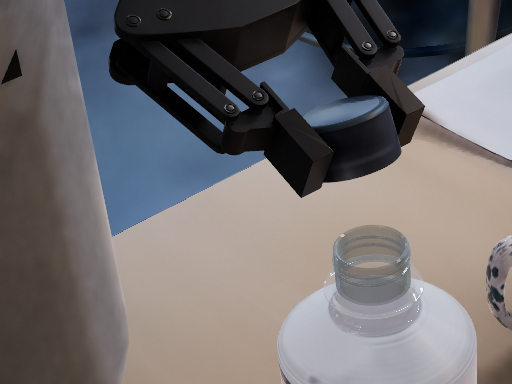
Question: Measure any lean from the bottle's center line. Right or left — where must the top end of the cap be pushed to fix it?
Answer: It must be pushed to the right.
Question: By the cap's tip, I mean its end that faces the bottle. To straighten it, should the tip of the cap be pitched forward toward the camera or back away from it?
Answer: The tip should be pitched back away from the camera.
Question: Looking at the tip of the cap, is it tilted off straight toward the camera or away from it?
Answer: Toward
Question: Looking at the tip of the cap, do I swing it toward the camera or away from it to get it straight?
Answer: Away
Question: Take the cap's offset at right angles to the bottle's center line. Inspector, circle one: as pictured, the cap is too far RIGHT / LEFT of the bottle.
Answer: Left
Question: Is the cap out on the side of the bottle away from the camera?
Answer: Yes
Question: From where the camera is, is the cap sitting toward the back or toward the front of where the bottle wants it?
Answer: back
